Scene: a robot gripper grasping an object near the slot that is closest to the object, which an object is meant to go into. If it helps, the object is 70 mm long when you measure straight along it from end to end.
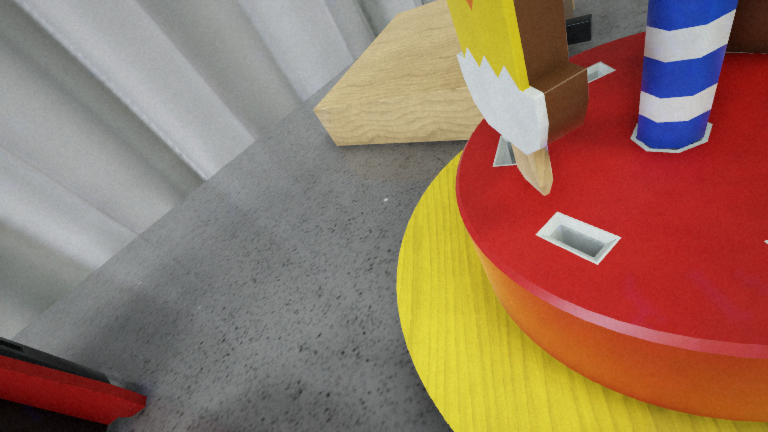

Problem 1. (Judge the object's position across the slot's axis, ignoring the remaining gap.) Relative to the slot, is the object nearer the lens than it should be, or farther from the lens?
Farther
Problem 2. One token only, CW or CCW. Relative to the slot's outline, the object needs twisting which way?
CCW
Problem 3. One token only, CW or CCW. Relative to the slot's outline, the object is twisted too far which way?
CW
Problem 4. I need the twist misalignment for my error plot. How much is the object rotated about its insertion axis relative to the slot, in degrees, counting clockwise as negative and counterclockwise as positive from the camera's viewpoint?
-21°
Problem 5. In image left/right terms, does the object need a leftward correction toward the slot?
No
